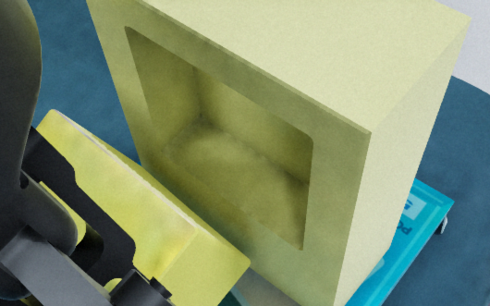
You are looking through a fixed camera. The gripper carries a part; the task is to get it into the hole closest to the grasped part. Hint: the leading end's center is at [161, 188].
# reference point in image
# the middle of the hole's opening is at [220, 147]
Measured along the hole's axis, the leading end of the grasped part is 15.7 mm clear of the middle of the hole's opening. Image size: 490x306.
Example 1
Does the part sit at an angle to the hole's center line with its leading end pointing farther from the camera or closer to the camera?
closer
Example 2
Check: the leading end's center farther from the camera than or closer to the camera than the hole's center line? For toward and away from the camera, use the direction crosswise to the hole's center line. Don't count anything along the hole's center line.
farther
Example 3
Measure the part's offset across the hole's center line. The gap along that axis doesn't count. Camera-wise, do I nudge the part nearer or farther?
nearer
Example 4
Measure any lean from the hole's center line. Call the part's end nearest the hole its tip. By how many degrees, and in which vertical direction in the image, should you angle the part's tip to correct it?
6° down
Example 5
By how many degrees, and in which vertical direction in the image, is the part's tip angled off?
6° up
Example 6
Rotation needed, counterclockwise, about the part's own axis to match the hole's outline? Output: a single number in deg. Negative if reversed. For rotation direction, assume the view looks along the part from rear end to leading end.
+1
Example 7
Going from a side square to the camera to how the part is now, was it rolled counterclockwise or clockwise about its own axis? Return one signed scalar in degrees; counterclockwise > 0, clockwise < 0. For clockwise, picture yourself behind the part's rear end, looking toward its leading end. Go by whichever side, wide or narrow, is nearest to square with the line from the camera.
+27
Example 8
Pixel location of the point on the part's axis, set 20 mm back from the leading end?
[128, 229]
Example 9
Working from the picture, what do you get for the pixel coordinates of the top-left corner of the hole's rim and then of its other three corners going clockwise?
[123, 22], [313, 138], [303, 253], [159, 152]
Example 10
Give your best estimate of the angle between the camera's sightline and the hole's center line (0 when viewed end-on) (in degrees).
67°
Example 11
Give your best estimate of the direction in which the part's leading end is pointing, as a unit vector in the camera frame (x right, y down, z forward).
[0.62, -0.78, 0.01]
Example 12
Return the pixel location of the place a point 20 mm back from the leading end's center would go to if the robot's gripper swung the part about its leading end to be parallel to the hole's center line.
[124, 225]
